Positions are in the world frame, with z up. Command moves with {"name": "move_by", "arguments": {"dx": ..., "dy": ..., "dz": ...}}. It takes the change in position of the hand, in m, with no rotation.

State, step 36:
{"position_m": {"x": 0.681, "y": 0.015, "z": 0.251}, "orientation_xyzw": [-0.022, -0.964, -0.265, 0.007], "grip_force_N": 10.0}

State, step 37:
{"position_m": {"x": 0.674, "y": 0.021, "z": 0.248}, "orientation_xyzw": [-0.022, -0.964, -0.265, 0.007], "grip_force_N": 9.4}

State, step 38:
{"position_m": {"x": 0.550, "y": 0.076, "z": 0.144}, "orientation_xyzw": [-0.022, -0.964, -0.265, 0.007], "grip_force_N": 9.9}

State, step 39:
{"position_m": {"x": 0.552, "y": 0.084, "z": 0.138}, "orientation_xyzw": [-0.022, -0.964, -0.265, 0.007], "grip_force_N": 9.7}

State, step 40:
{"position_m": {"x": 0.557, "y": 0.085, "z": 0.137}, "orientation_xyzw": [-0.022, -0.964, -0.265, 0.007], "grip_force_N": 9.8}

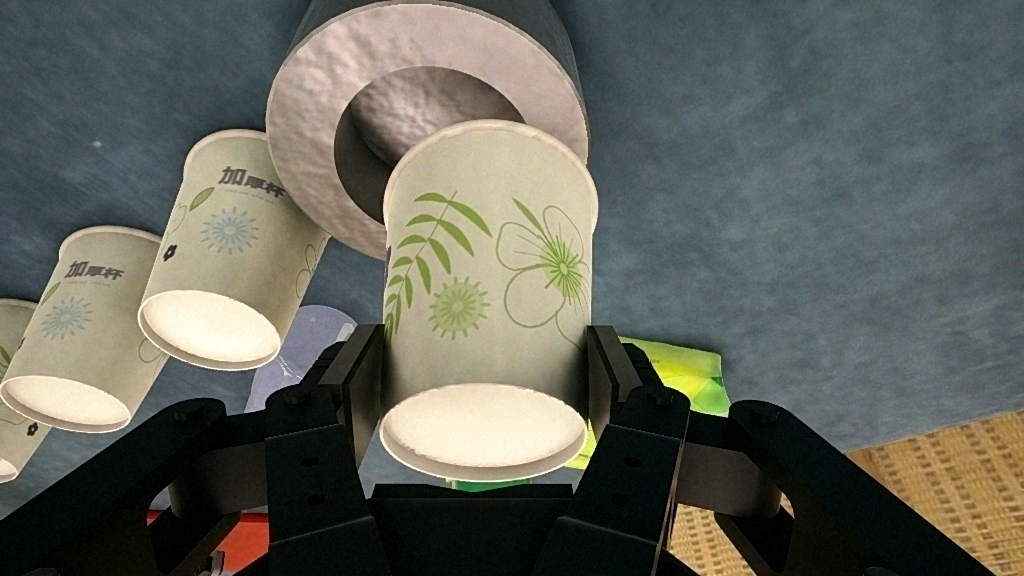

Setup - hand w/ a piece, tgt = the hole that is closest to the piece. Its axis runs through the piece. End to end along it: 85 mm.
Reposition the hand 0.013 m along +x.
{"name": "move_by", "arguments": {"dx": 0.013, "dy": 0.000, "dz": 0.000}}

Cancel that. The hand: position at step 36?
{"x": 0.681, "y": 0.015, "z": 0.251}

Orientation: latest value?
[-0.022, -0.964, -0.265, 0.007]
